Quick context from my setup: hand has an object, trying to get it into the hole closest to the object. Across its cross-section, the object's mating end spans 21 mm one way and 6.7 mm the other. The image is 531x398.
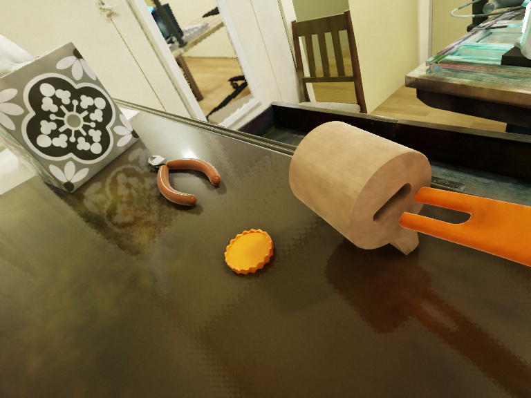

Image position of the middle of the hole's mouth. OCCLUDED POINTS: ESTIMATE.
(392, 203)
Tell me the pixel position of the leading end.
(410, 206)
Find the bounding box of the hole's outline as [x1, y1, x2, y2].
[372, 183, 411, 224]
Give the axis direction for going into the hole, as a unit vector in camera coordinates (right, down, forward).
[-0.47, -0.45, 0.76]
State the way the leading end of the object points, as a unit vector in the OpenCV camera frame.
[-0.48, -0.19, 0.86]
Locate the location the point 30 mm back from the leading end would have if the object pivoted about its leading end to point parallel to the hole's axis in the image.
(480, 245)
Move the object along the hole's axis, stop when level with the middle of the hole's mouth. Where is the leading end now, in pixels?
(403, 202)
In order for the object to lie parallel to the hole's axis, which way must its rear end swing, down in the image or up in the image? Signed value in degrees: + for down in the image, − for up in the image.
14
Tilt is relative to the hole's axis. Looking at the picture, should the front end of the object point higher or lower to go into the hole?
higher
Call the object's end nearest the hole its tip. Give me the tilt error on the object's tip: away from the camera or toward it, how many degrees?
Away from the camera, 7°
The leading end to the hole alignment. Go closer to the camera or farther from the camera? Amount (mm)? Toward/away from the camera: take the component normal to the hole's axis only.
Closer, 6.9 mm
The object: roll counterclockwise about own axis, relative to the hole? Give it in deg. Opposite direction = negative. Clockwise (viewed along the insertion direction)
0
